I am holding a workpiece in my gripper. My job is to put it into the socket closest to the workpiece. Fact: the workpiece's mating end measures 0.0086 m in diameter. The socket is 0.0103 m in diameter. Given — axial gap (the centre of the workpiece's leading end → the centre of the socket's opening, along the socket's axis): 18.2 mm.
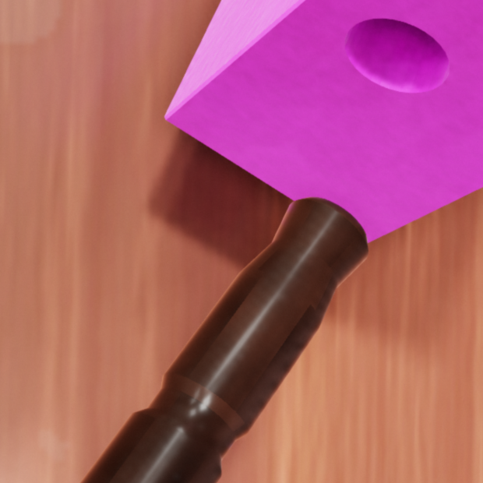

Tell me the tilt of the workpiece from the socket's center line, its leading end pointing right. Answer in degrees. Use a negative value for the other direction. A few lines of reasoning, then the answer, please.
Leading end at (333, 223)
20 mm back along its center line: (204, 405)
If it were straight, that would be at (256, 429)
The difference has a component of 57.1 px left
At about 12.57 px/mm, that's 57.1 / 12.57 = 4.5 mm
Its tail end leans asin(4.5 / 20) = 13° that way, so its leading end points right
Answer: 13

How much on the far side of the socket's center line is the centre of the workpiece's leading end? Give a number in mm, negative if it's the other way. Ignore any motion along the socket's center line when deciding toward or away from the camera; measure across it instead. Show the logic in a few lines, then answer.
Leading end at (333, 223), socket at (396, 56)
Gap along the axis ≈ 18.2 mm
Pushed straight in, it lands at (392, 67)
Its miss has a component of 11.6 px away from the camera
Scale that way ≈ 6.5 px/mm
Offset = 11.6 / 6.5 = 1.8 mm
Answer: 1.8

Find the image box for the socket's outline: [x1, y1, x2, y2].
[344, 18, 449, 92]

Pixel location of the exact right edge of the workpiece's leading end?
(373, 248)

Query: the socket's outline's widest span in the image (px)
109 px

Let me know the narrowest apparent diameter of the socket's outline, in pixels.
68 px

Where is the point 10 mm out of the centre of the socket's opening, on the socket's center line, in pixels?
(365, 140)

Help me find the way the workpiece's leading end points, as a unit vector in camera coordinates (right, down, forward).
[0.50, -0.73, 0.46]

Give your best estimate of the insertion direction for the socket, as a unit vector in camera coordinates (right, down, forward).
[0.30, -0.82, 0.49]

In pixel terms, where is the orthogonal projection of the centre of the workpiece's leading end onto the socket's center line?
(337, 214)
